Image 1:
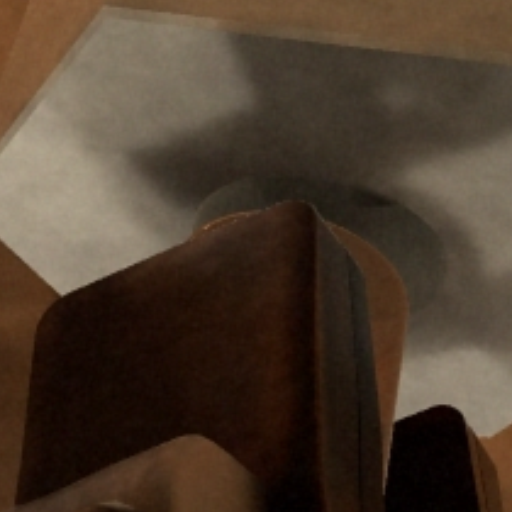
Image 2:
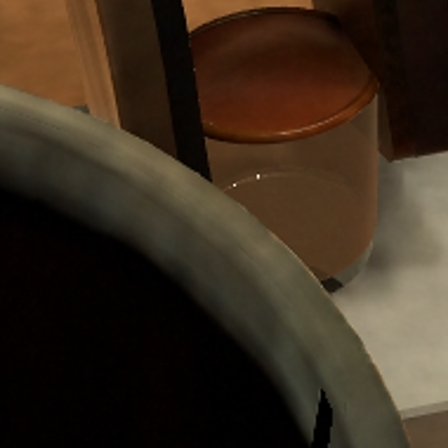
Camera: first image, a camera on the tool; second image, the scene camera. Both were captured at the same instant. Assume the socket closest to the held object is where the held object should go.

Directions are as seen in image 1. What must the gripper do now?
Swing the held object's rear end 6° further from the camera, pivoting on its leading end. Move the held object 1.6 mm to the right and 1.6 mm nearer to the camera. Then push it straight in.
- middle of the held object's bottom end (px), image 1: (292, 283)
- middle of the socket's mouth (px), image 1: (320, 252)
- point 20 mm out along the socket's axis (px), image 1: (273, 492)
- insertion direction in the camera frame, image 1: [0.17, -0.71, 0.68]
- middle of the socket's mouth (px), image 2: (268, 234)
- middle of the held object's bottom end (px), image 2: (280, 230)
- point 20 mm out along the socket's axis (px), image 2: (276, 64)
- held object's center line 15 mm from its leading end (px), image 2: (269, 101)
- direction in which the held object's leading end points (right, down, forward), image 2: [0.11, 0.83, 0.55]
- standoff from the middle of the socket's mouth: 2.3 mm
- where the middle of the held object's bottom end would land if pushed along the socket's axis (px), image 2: (279, 249)
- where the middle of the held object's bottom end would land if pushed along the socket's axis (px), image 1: (297, 259)
